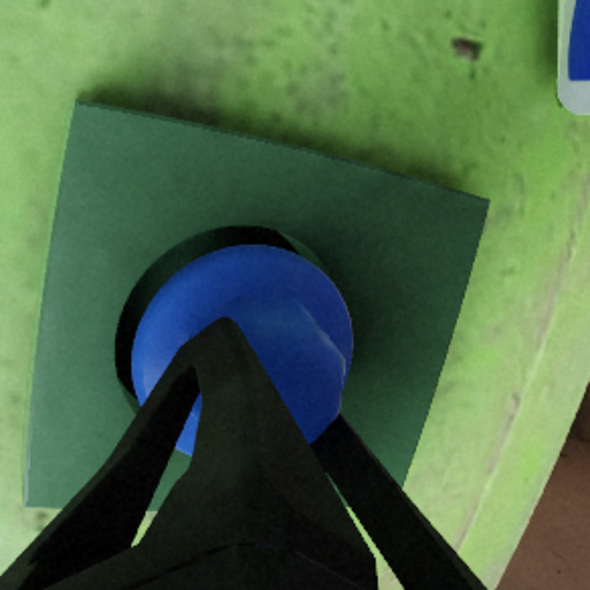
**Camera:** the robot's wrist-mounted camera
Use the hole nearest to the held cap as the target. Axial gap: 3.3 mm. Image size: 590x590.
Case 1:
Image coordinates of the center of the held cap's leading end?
(245, 357)
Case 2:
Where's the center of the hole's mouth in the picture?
(235, 345)
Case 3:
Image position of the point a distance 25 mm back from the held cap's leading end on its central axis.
(283, 399)
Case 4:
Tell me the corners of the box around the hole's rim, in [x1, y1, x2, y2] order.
[115, 226, 343, 451]
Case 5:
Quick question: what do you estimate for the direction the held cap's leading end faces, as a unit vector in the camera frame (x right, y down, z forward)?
[-0.35, -0.31, 0.88]
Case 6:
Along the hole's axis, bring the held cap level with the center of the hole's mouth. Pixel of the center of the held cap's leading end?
(240, 352)
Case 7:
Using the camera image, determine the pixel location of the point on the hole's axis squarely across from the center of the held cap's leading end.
(239, 350)
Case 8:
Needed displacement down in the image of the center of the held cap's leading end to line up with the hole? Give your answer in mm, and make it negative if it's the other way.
-2.1
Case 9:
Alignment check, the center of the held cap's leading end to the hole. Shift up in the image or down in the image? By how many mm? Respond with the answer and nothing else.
up, 2.1 mm
